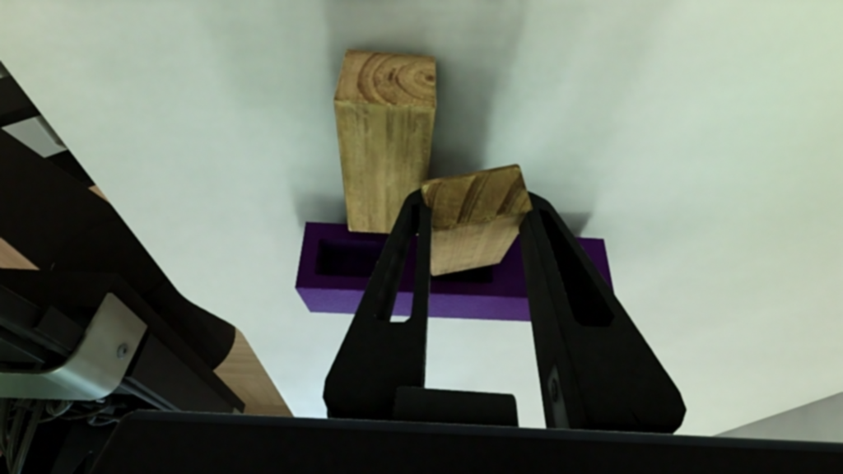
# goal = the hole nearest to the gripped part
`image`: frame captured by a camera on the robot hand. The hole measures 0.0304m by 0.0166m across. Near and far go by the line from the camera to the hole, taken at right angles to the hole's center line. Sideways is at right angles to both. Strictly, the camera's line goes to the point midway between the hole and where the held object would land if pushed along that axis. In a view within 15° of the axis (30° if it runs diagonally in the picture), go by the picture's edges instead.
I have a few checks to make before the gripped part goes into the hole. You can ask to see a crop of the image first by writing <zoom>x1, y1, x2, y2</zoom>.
<zoom>320, 90, 560, 330</zoom>
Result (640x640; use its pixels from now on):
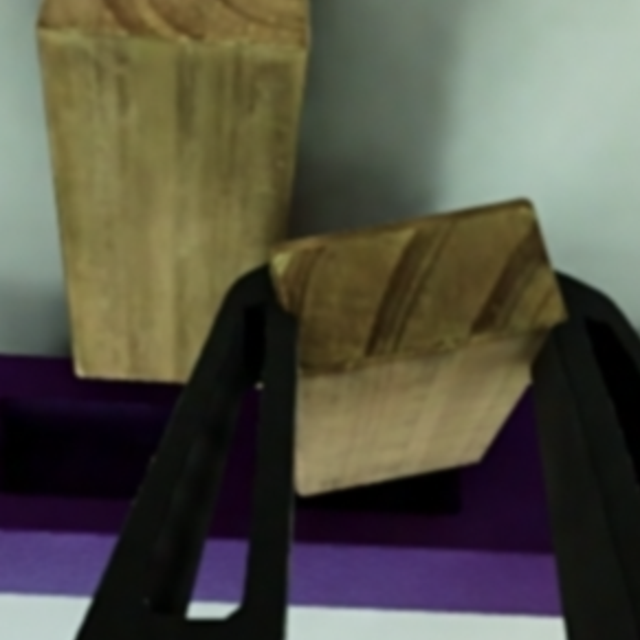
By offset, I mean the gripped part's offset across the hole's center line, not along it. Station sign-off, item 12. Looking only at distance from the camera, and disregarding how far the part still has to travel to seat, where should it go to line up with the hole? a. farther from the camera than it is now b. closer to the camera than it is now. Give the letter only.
b
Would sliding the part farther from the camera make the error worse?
Yes
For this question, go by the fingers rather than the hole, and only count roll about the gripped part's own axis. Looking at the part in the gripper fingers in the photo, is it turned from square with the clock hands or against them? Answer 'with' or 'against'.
against
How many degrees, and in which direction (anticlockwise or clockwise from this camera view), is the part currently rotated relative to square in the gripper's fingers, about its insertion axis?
13.2°, anticlockwise
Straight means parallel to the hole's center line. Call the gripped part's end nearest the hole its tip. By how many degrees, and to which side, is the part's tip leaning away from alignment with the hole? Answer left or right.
2.3 degrees, right
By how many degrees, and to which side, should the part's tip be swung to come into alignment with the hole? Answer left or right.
2.3 degrees, left
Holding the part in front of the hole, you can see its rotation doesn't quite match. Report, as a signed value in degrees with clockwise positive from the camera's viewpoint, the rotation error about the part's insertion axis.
-12.5 degrees
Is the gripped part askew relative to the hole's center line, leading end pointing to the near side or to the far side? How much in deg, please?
Far side, 9.7 degrees
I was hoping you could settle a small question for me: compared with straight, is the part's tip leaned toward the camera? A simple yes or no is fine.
No
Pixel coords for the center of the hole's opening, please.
(366, 462)
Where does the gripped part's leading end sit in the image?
(378, 433)
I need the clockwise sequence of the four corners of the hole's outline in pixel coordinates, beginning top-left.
(274, 411), (456, 421), (461, 515), (271, 506)
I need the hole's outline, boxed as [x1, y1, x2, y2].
[271, 411, 461, 515]
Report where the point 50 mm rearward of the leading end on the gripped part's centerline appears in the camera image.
(409, 315)
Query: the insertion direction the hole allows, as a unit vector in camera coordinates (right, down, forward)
[-0.08, 0.43, 0.90]
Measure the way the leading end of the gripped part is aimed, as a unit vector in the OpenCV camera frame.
[0.02, 0.31, 0.95]
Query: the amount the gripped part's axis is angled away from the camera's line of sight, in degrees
16.2 degrees
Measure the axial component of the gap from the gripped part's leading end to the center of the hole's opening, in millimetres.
5.4 mm
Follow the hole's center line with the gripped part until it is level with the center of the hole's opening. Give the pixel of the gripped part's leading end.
(372, 446)
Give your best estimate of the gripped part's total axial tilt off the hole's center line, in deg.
9.9 degrees
